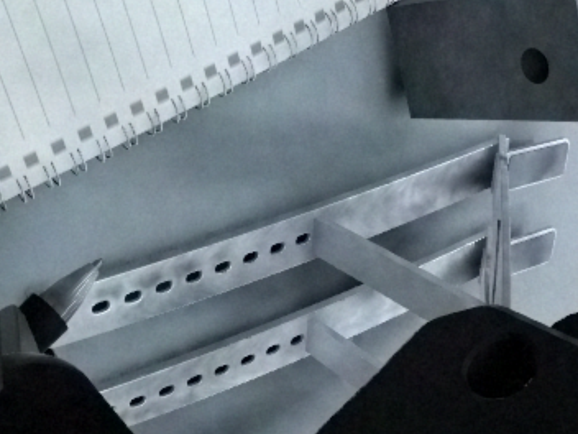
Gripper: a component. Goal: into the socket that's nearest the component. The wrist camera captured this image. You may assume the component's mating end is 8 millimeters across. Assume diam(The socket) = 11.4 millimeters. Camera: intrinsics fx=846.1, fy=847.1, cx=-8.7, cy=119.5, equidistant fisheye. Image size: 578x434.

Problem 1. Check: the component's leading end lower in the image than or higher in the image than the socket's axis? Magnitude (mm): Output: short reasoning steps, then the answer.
Leading end at (102, 258), socket at (534, 66)
Gap along the axis ≈ 154.0 mm
Pushed straight in, it lands at (537, 73)
Its miss has a component of 8.1 px toward the bottom of the picture
Scale that way ≈ 3.24 px/mm
Offset = 8.1 / 3.24 = 2.5 mm
Final answer: 2.5 mm lower

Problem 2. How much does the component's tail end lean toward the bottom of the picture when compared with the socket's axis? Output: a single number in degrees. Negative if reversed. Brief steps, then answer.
Leading end at (102, 258)
10 mm back along its center line: (71, 290)
If it were straight, that would be at (61, 274)
The difference has a component of 18.3 px toward the bottom of the picture
At about 4.54 px/mm, that's 18.3 / 4.54 = 4.0 mm
Its tail end leans asin(4.0 / 10) = 24° that way, so its leading end points toward the top of the picture
Final answer: 24
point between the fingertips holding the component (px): (10, 339)
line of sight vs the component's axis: 75°
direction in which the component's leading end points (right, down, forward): [0.71, -0.64, 0.28]
